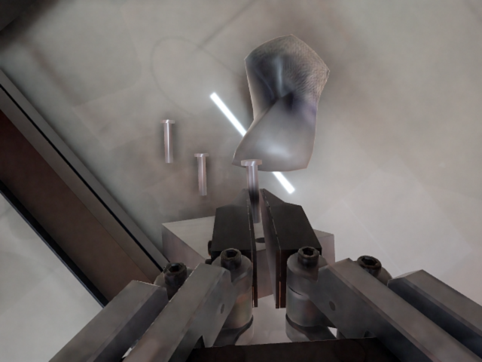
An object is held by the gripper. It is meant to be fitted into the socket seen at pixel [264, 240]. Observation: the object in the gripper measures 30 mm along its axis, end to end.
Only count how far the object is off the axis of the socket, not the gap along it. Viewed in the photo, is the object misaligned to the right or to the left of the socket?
Left
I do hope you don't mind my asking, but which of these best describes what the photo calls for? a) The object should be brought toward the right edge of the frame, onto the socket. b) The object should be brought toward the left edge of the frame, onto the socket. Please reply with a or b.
a
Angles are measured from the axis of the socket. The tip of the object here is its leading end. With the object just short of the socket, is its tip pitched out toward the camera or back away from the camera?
Back away from the camera
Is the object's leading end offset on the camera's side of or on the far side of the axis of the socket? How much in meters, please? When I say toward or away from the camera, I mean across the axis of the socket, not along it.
far side, 0.0095 m
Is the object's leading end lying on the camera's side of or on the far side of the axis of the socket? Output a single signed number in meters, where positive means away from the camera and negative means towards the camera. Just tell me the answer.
+0.0095
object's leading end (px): (255, 221)
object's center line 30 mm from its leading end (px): (251, 160)
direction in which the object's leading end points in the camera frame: [0.07, 0.98, 0.16]
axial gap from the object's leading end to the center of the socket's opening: 0.0067 m
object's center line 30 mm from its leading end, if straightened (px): (251, 159)
